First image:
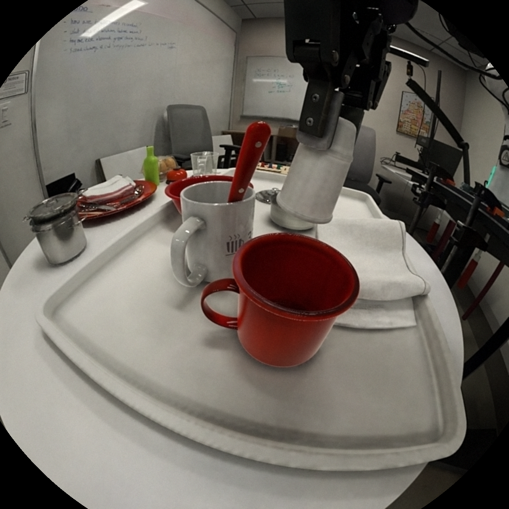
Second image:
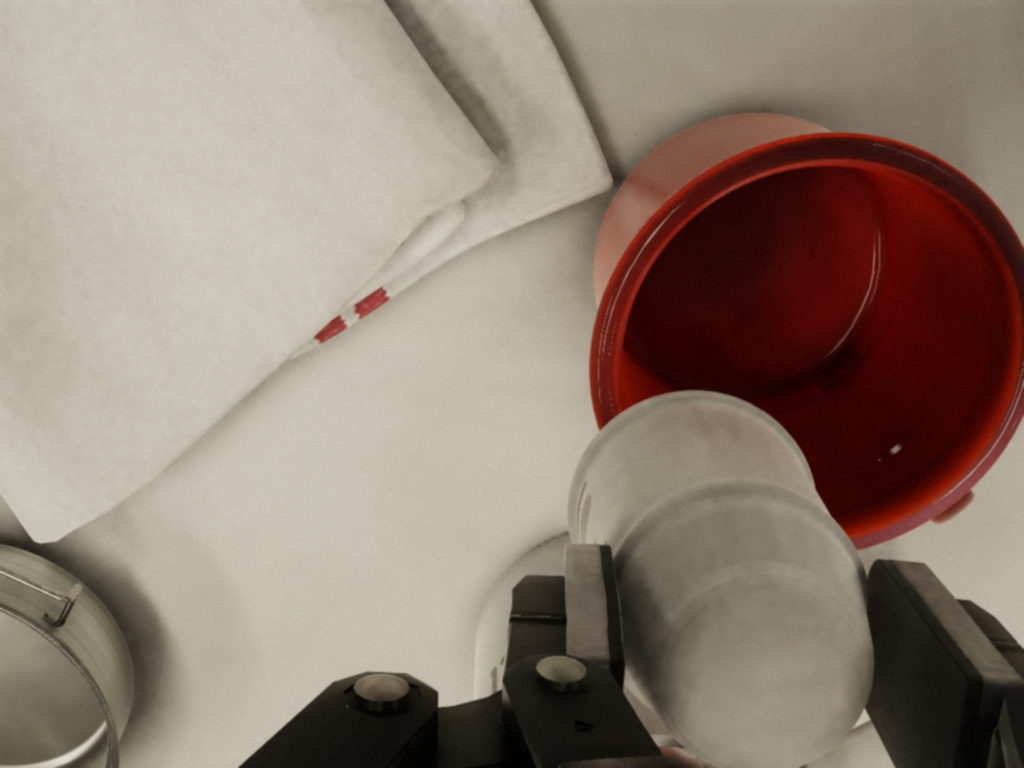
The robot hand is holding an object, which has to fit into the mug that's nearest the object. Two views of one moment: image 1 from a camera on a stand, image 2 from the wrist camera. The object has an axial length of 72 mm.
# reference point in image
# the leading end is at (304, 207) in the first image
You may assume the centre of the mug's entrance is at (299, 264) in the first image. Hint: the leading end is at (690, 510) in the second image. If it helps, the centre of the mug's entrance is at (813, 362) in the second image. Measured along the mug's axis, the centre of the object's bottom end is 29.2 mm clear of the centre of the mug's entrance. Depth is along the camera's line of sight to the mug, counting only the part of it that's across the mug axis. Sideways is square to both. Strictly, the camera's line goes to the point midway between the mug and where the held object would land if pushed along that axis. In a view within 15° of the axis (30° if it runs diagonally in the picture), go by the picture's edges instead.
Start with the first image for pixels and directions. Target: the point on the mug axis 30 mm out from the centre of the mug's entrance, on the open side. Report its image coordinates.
(308, 226)

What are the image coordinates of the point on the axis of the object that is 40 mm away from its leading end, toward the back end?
(322, 159)

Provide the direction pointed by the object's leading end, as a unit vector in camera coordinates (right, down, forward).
[-0.22, 0.74, 0.63]

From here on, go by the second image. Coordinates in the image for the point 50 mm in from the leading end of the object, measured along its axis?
(736, 614)

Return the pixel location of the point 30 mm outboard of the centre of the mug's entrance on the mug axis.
(856, 419)

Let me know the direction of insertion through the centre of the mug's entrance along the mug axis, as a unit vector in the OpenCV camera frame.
[-0.01, -0.35, 0.94]

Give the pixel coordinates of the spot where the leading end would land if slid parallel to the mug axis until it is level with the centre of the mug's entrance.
(668, 446)

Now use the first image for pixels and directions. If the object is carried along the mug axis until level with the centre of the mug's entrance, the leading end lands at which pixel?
(297, 240)

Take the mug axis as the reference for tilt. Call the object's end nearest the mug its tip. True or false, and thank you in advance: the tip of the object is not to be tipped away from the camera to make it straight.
True

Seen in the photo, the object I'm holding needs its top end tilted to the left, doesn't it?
Yes

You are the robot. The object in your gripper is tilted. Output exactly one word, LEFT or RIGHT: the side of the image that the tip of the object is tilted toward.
LEFT

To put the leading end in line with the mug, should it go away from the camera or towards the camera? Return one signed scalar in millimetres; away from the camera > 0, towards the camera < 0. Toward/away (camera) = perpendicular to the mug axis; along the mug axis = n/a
-33.6

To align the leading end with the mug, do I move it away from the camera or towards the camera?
towards
